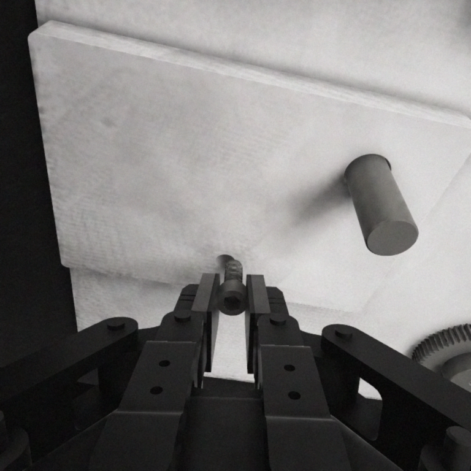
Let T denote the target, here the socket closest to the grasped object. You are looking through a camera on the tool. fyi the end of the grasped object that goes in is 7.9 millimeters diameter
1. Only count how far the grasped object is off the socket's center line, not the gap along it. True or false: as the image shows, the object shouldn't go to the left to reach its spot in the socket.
False
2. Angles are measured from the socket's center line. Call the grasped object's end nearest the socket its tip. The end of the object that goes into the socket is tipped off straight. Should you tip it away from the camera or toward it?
toward
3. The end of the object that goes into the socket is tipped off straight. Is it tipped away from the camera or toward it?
away
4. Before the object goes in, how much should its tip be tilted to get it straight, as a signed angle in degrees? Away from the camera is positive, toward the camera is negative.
-16°
